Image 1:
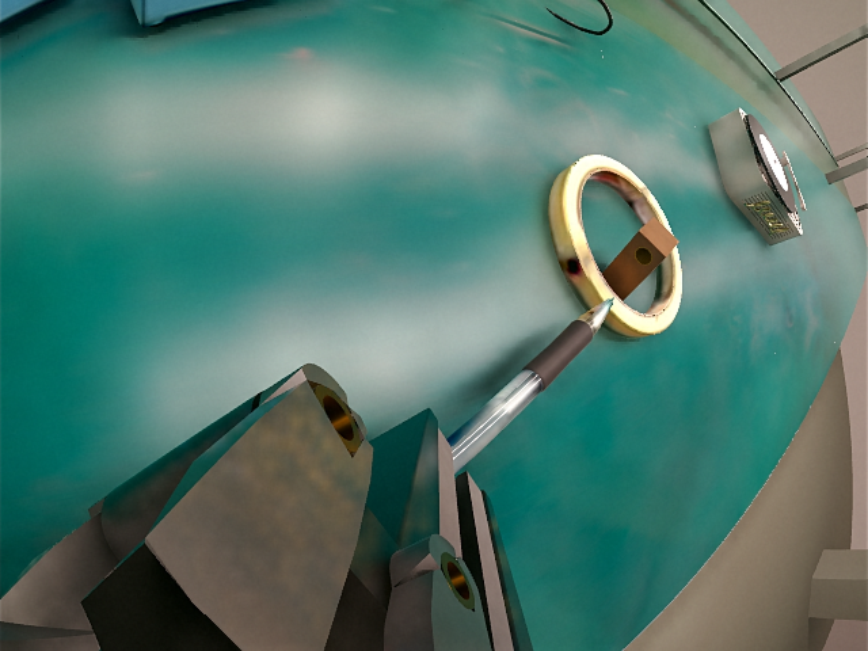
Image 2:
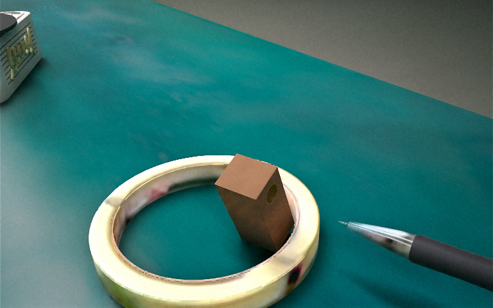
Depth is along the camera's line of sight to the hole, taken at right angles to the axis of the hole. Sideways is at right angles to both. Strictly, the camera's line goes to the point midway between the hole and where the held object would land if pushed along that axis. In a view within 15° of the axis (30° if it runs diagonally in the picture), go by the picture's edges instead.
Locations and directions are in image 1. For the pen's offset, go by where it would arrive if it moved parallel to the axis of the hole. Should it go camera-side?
Yes.
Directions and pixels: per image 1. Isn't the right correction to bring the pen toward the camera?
Yes
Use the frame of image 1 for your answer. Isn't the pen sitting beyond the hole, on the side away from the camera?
Yes
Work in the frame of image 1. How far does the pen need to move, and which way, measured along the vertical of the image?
3 mm toward the top
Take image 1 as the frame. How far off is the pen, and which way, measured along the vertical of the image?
3 mm toward the bottom
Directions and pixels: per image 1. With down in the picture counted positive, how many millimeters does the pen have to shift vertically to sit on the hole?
-3 mm
